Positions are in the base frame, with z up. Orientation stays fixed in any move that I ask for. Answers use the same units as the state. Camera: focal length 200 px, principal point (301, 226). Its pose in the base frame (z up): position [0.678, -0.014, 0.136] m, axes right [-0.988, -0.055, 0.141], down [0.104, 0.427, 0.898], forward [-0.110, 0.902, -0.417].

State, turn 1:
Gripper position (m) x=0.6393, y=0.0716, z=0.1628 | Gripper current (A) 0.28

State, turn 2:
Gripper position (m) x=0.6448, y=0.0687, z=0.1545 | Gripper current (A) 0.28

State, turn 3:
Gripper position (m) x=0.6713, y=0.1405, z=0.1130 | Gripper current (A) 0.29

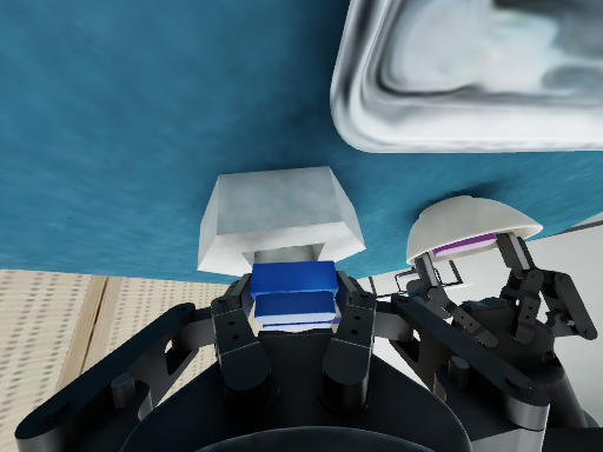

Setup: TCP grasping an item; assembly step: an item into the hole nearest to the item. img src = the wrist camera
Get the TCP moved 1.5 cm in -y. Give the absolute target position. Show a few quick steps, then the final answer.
Now at x=0.6713, y=0.1405, z=0.1130
Move by x=0.0000, y=-0.0150, z=0.0000
x: 0.6713 + 0.0000 = 0.6713
y: 0.1405 - 0.0150 = 0.1255
z: 0.1130 + 0.0000 = 0.1130
=> x=0.6713, y=0.1255, z=0.1130
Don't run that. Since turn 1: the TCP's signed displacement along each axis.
x=0.0320, y=0.0689, z=-0.0498
